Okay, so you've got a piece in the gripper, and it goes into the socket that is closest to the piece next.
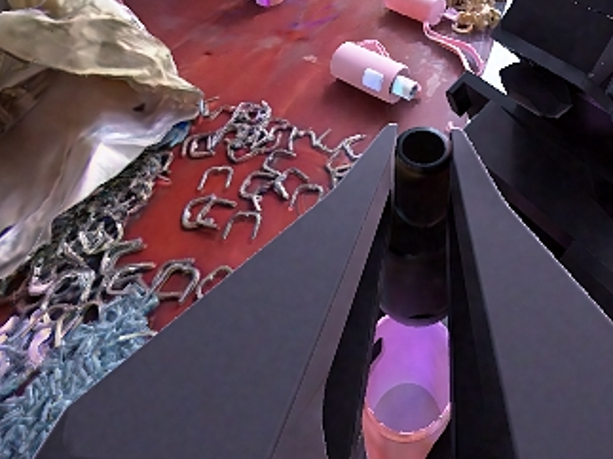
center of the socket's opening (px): [408, 367]
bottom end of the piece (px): [417, 275]
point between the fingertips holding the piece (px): [423, 145]
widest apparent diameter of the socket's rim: 118 px
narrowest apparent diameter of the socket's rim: 93 px
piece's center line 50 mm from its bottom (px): [422, 154]
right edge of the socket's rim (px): [455, 368]
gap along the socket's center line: 24.9 mm
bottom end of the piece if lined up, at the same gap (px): [409, 328]
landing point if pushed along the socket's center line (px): [416, 315]
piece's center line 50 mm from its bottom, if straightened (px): [421, 162]
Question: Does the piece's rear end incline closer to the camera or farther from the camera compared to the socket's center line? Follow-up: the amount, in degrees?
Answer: farther, 3°
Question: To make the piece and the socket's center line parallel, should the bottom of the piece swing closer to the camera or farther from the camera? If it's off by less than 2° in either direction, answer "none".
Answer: farther
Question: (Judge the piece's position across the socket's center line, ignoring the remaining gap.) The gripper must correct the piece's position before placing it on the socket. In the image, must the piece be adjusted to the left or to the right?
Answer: To the left
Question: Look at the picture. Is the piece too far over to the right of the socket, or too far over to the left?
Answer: right
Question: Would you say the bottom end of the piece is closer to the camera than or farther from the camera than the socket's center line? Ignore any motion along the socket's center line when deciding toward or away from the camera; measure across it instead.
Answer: farther
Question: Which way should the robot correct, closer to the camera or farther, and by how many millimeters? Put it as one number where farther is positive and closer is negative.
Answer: -13.3 mm
